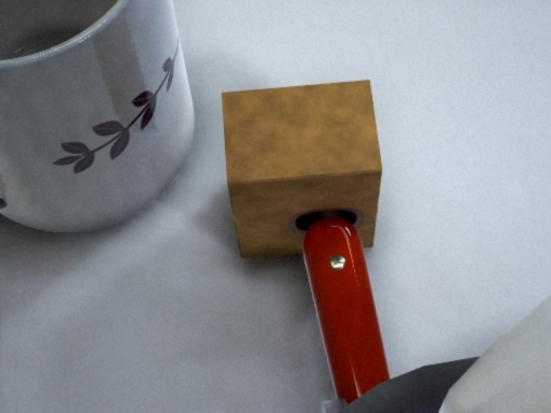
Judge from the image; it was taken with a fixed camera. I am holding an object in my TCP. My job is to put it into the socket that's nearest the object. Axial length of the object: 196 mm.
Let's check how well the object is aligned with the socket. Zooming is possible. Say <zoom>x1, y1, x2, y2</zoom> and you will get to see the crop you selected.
<zoom>210, 120, 460, 370</zoom>
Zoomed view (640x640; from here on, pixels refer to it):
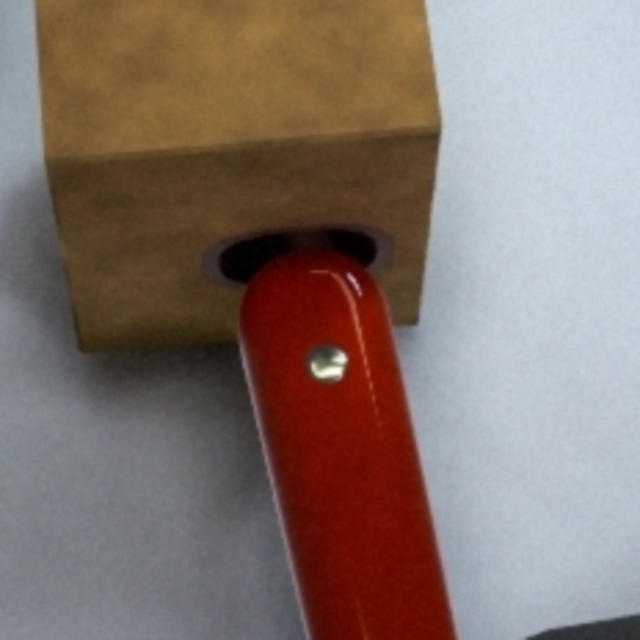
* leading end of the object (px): (298, 258)
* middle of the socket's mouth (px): (297, 257)
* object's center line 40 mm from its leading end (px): (368, 574)
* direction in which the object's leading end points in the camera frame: [-0.17, -0.88, 0.45]
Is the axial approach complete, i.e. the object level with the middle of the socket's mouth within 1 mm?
yes
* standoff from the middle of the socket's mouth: 0 mm
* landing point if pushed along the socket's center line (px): (298, 258)
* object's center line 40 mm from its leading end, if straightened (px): (333, 580)
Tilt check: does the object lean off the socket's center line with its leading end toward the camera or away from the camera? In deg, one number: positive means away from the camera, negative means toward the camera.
0
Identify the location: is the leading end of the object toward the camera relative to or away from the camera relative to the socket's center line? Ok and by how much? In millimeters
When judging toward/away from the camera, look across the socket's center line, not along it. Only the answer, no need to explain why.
0 mm
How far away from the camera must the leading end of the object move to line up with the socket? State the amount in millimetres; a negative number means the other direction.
0
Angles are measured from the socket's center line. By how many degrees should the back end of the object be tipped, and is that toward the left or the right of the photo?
6°, toward the left.
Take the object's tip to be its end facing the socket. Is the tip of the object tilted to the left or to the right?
The tip is tilted to the left.
